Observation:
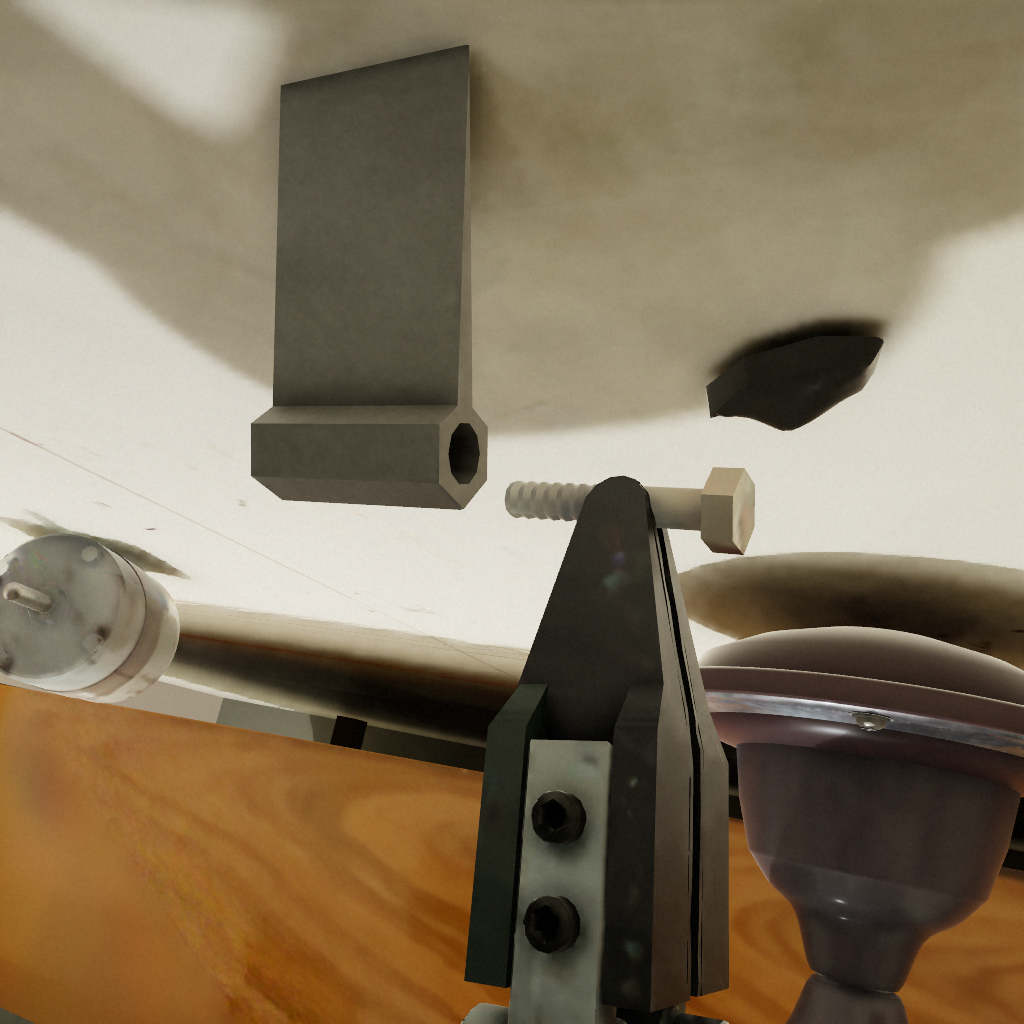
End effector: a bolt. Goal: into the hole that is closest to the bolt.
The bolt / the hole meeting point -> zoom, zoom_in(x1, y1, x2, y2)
zoom_in(430, 330, 810, 710)
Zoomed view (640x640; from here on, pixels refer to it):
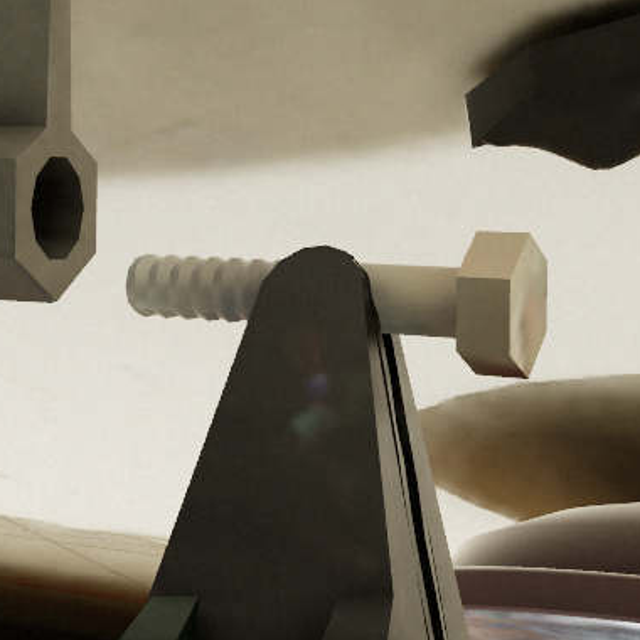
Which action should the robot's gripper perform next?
Swing the bolt's back end 3.6 deg away from the camera, pivoting on its leading end. Shift the bolt 0.63 cm up in the image. Then guide it straight in.
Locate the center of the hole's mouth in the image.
(58, 208)
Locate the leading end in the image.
(139, 284)
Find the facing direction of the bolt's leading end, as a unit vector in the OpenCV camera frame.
[-0.86, -0.06, 0.51]
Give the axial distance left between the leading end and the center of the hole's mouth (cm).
0.83
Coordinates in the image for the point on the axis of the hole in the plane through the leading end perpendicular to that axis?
(142, 210)
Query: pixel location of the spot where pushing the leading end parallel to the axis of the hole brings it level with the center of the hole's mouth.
(55, 280)
